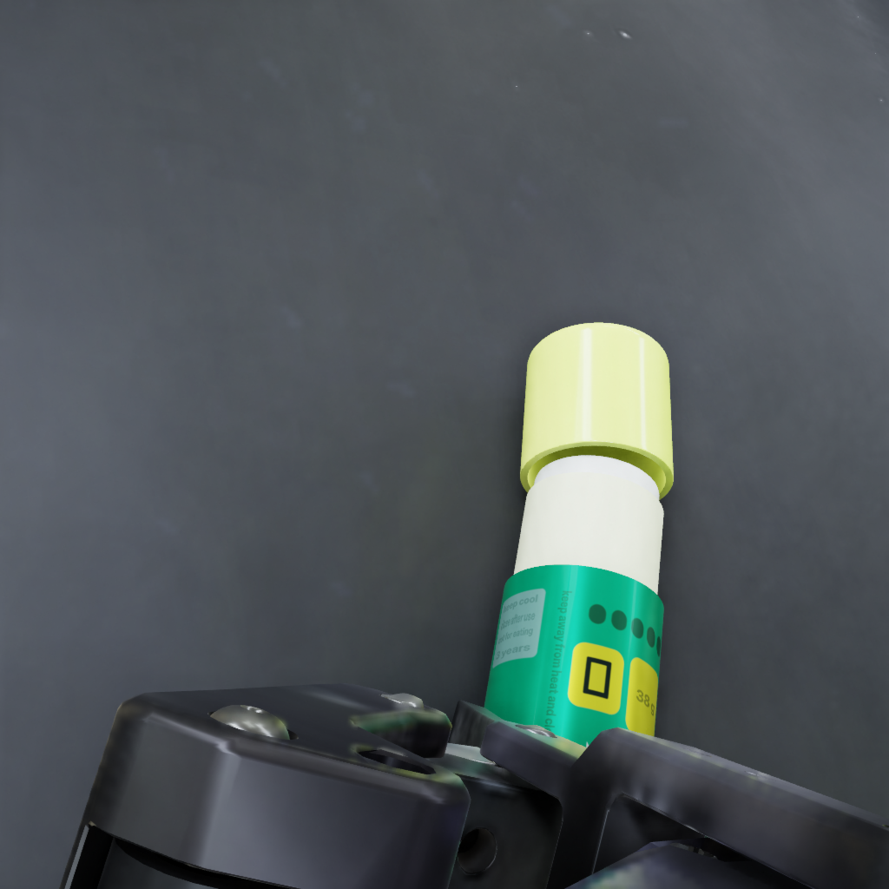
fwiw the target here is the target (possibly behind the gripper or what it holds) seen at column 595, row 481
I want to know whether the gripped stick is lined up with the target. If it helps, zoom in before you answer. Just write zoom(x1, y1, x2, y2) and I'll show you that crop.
zoom(370, 380, 790, 800)
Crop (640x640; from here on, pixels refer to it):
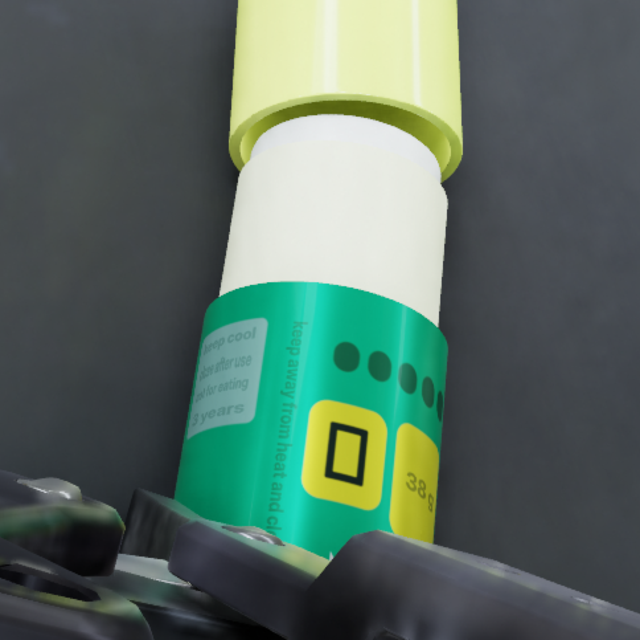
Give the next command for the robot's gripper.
Swing the gripped stick's tail end 5.3° right and 2.4° to the far side, pivoting on its leading end. Shift the gripped stick 0.9 mm to the far side. Then guide it straight in.
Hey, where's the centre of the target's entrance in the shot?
[344, 153]
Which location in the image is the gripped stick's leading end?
[345, 163]
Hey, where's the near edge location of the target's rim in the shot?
[345, 99]
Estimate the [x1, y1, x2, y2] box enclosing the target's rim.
[240, 100, 450, 201]
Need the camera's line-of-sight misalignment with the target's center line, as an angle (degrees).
61.0
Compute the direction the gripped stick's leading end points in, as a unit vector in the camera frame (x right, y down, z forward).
[0.18, -0.83, 0.53]
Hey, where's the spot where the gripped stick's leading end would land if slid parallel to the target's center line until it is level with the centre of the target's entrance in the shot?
[345, 150]
